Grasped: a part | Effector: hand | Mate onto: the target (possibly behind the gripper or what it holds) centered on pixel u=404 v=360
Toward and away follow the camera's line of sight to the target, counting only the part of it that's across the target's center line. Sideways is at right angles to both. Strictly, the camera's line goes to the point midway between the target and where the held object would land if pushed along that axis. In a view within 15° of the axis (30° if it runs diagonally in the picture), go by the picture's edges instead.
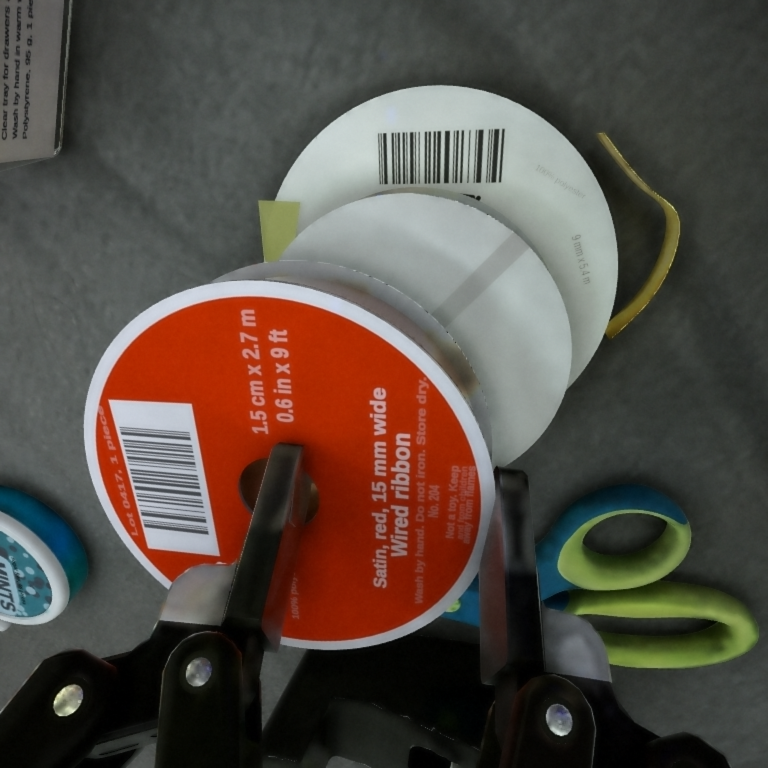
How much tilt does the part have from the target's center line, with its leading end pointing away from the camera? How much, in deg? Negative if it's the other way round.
3
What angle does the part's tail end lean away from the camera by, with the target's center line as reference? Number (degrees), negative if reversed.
-3
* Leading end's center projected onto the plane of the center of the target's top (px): (317, 431)
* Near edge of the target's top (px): (487, 210)
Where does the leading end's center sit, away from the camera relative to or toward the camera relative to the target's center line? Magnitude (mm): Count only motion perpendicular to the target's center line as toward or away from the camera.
Away, 33.0 mm
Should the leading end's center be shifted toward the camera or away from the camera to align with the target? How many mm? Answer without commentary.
Toward, 33.0 mm
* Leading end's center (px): (311, 441)
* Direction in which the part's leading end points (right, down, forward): [0.18, -0.39, 0.91]
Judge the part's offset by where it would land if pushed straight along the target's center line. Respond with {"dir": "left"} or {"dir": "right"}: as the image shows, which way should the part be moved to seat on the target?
{"dir": "right"}
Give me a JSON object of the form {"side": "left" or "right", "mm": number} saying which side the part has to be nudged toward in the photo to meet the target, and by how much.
{"side": "right", "mm": 12.4}
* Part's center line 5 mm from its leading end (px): (305, 450)
